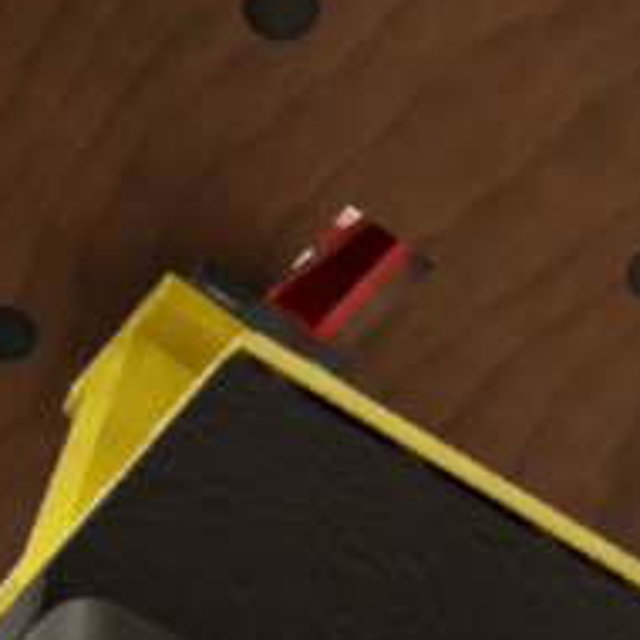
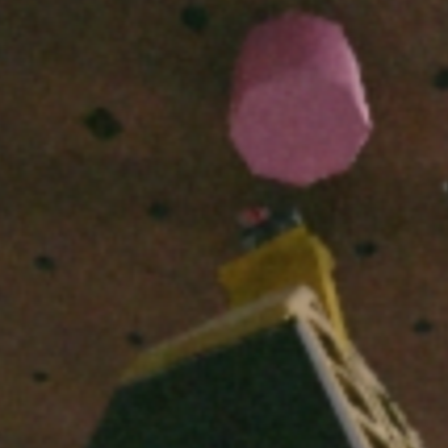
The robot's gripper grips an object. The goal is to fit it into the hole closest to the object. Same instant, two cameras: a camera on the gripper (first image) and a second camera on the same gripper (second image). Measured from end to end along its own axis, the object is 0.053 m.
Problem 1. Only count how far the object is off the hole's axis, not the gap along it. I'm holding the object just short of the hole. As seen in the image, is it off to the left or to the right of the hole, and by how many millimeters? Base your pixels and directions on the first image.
To the left, 5.1 mm
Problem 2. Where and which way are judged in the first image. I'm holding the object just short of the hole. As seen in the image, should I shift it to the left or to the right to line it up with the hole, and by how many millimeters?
To the right, 5.1 mm
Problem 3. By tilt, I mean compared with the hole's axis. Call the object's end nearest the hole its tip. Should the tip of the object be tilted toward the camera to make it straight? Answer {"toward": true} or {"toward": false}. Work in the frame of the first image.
{"toward": true}
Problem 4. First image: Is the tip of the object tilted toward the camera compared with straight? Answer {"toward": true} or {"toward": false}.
{"toward": false}
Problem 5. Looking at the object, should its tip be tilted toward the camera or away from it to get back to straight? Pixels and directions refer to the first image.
toward
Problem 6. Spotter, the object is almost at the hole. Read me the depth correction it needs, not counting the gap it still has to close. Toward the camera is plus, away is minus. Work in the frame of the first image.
+1.0 mm
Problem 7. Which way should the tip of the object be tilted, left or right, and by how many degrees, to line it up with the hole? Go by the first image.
Left, 5 degrees
